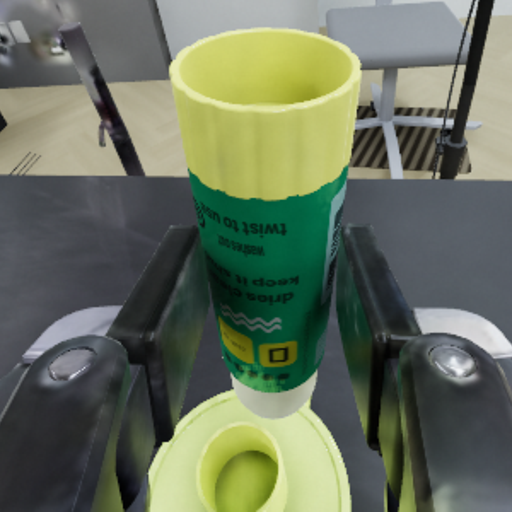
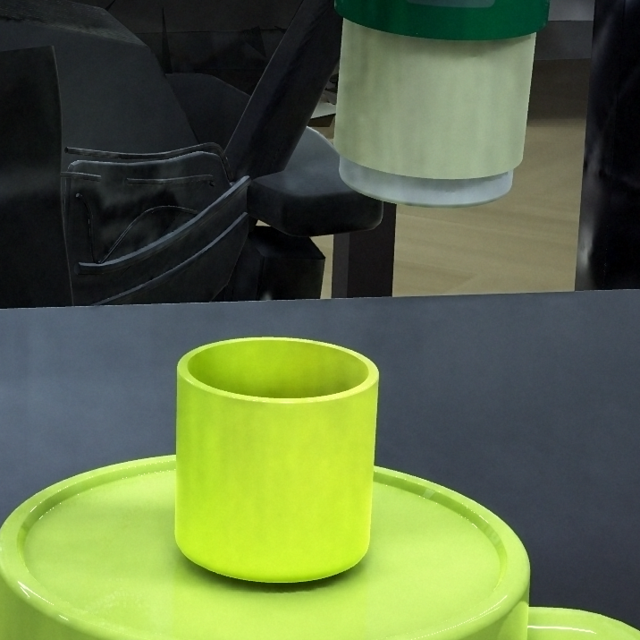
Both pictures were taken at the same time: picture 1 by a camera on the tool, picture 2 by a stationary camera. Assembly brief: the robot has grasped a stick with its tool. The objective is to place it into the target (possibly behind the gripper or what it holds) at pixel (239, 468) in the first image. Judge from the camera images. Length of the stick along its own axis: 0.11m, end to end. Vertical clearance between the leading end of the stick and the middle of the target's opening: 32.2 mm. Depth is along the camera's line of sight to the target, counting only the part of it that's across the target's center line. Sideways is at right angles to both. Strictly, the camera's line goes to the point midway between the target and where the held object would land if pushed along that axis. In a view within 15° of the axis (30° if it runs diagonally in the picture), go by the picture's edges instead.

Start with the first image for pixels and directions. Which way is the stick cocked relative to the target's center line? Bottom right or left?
Left
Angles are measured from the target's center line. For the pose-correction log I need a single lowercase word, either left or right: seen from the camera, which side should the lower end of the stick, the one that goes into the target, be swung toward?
right
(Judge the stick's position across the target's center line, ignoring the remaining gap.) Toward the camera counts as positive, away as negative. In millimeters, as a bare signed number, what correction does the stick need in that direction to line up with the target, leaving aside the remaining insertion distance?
10
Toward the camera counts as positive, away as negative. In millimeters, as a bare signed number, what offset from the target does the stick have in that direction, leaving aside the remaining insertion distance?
-10
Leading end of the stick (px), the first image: (274, 379)
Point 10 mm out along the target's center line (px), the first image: (235, 459)
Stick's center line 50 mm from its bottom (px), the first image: (272, 288)
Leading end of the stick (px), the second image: (424, 182)
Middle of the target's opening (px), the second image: (277, 368)
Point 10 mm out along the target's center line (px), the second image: (279, 306)
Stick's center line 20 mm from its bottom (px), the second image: (437, 47)
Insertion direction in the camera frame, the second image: [-0.01, 0.95, 0.30]
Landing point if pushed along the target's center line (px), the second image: (413, 392)
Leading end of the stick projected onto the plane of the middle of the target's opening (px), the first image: (282, 417)
